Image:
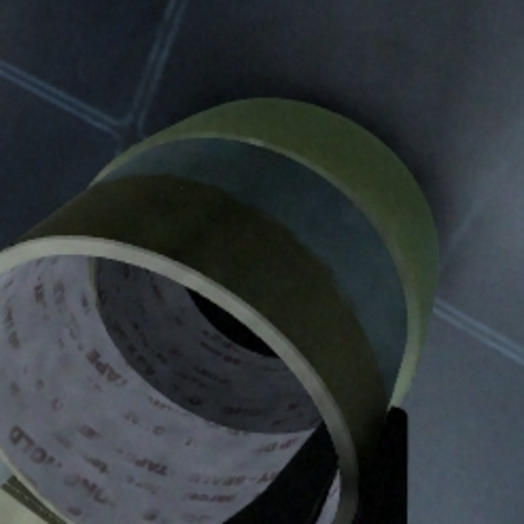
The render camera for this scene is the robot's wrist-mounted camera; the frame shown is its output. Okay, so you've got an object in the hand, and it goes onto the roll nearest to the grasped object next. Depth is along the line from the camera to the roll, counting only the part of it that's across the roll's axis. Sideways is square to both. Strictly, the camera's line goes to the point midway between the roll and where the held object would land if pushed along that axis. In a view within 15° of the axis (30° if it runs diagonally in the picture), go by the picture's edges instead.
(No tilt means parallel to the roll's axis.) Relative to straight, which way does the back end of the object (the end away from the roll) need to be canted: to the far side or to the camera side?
Camera side
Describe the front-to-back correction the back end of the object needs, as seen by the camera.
Leaning toward the camera
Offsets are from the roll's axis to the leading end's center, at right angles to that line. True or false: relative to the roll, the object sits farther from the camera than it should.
False
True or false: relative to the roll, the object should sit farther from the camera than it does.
True
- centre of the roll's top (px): (225, 322)
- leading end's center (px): (229, 308)
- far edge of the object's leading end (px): (156, 398)
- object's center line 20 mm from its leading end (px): (195, 356)
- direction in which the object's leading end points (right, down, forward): [0.38, -0.45, 0.81]
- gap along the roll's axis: 5.3 mm
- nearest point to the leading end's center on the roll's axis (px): (217, 332)
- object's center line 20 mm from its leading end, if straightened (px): (196, 349)
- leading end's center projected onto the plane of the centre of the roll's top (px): (237, 298)
